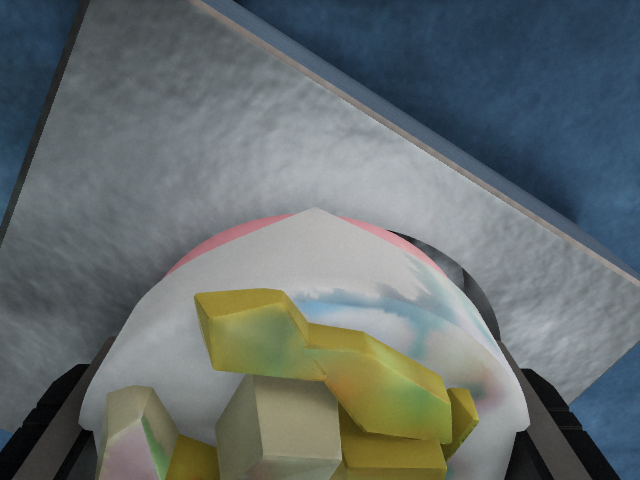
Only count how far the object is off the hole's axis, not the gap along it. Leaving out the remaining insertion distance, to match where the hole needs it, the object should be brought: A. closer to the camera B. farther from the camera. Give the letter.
B

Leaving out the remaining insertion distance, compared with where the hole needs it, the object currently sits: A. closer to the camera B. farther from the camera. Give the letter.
A

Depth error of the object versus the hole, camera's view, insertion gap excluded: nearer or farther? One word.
nearer

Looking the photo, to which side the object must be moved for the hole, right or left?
Right

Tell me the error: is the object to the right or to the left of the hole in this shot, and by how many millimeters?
To the left, 6 millimeters

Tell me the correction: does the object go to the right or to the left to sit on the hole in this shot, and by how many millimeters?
To the right, 6 millimeters
